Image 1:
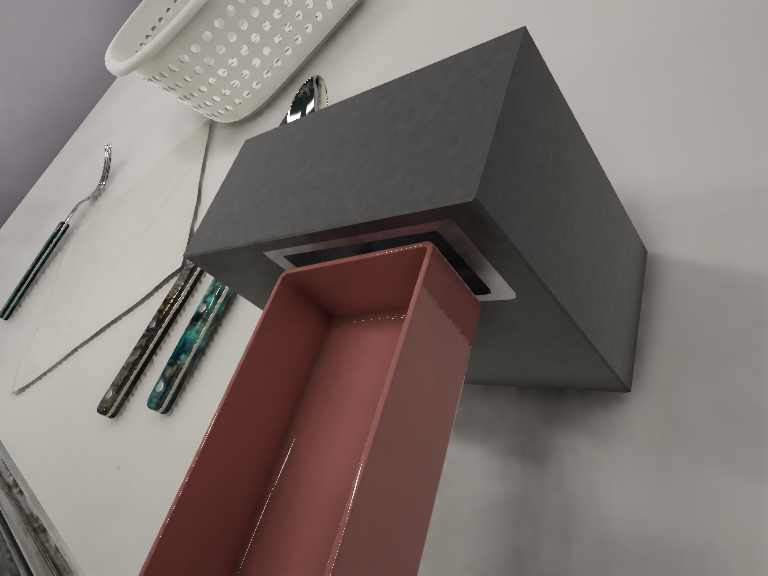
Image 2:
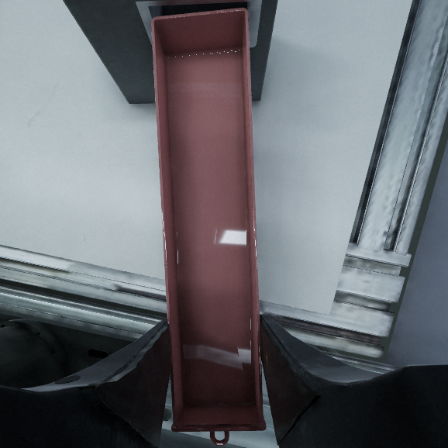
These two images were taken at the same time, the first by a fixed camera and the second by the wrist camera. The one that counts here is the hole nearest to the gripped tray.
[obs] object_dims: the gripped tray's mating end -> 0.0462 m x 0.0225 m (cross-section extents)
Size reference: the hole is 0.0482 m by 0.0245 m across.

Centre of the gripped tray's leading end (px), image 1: (378, 284)
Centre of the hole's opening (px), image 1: (382, 273)
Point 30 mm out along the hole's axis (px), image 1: (340, 391)
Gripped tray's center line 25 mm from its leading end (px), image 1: (344, 379)
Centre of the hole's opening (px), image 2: (201, 26)
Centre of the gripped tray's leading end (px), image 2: (201, 33)
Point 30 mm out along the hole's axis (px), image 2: (200, 90)
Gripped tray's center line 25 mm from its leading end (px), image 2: (203, 83)
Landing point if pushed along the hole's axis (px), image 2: (201, 26)
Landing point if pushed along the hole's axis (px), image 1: (382, 274)
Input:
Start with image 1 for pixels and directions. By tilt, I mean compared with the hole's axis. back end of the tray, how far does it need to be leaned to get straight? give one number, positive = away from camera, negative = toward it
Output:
+5°
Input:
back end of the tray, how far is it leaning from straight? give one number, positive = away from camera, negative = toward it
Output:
-5°
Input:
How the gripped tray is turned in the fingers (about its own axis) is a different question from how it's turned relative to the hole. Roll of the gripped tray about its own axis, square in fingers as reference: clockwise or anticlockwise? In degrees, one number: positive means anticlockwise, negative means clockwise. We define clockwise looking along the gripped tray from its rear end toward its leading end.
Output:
1
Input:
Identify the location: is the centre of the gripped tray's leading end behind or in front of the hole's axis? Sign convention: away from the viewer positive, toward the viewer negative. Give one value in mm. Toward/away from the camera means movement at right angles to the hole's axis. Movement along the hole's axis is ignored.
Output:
0.2
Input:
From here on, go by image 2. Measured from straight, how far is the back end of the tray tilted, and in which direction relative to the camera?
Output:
4°, toward the camera
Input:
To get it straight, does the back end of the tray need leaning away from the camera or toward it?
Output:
Away from the camera
